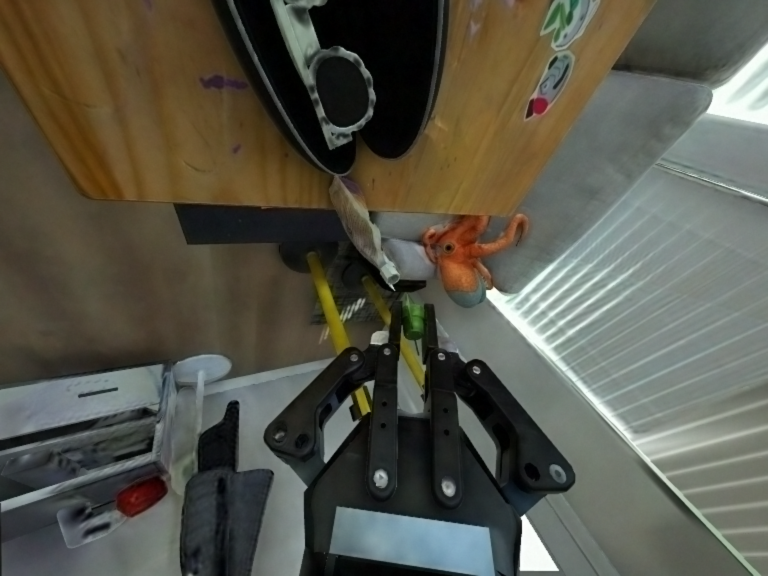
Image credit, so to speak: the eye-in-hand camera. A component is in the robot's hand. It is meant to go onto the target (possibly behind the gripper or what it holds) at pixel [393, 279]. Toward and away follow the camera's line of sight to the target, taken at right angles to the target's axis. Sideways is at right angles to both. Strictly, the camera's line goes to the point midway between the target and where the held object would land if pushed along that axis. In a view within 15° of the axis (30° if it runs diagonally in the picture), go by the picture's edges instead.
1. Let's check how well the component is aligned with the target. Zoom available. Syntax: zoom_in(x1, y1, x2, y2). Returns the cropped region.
zoom_in(360, 270, 480, 390)
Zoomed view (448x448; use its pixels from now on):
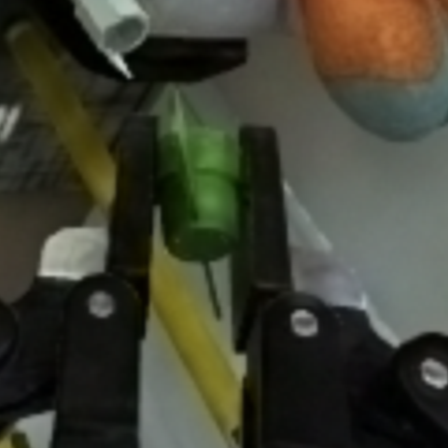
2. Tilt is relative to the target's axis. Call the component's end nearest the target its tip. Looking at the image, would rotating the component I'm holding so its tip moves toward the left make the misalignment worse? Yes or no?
No
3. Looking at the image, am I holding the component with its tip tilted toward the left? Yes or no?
No
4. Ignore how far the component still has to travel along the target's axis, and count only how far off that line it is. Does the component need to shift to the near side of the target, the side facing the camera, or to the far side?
near
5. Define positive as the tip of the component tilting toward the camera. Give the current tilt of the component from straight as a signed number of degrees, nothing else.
-11
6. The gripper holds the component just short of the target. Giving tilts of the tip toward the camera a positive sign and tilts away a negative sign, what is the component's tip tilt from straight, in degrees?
-11°
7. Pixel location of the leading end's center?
[194, 154]
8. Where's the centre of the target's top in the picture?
[124, 35]
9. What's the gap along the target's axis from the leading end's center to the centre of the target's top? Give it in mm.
30.3 mm
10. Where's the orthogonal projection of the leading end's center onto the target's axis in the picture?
[195, 142]
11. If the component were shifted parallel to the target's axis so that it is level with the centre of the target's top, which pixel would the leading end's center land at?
[124, 48]
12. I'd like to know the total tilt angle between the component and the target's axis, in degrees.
26°
